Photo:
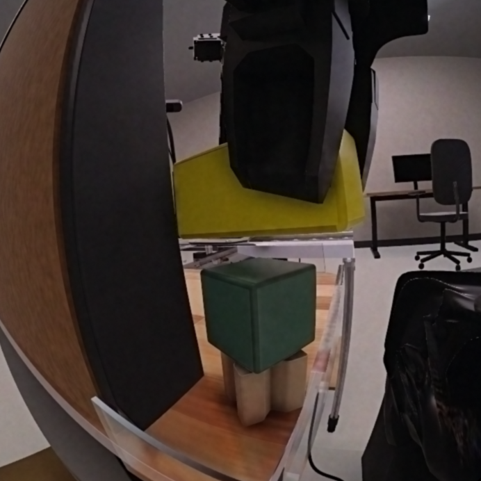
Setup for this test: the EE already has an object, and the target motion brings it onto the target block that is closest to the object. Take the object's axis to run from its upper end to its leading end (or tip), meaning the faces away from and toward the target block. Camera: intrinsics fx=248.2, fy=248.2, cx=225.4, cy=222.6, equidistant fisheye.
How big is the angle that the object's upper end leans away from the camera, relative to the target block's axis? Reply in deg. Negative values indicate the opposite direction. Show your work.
If it were straight, the object would be seen about 85° from end-on
It's seen about 86° from end-on
Its upper end leans 86 - 85 = 1° away from the camera, so its leading end points toward the camera
=> 1
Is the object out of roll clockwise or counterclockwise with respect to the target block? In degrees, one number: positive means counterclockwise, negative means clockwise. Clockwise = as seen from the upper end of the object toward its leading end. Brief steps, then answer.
Across its leading end, its midline runs from (204, 235) to (358, 226)
Matched to the target block, that would run from (218, 233) to (349, 230)
So it's rolled about 14° counterclockwise
=> 14
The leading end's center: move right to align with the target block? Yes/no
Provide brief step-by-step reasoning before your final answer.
Leading end at (267, 232), target block at (256, 267)
Gap along the axis ≈ 11.5 mm
Pushed straight on, it lands at (269, 266)
Its miss has a component of 12.7 px right
Scale that way ≈ 2.96 px/mm
Offset = 12.7 / 2.96 = 4.3 mm
=> no
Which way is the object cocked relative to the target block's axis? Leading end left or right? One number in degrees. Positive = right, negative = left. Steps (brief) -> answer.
Leading end at (267, 232)
10 mm back along its center line: (264, 202)
If it were straight, that would be at (265, 202)
The difference has a component of 0.7 px left
At about 3.02 px/mm, that's 0.7 / 3.02 = 0.2 mm
Its upper end leans asin(0.2 / 10) = 1° that way, so its leading end points right
=> 1
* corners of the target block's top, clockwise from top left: (198, 269), (259, 256), (318, 262), (252, 284)
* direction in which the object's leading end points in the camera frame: [0.10, 0.99, 0.01]
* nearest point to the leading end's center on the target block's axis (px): (254, 233)
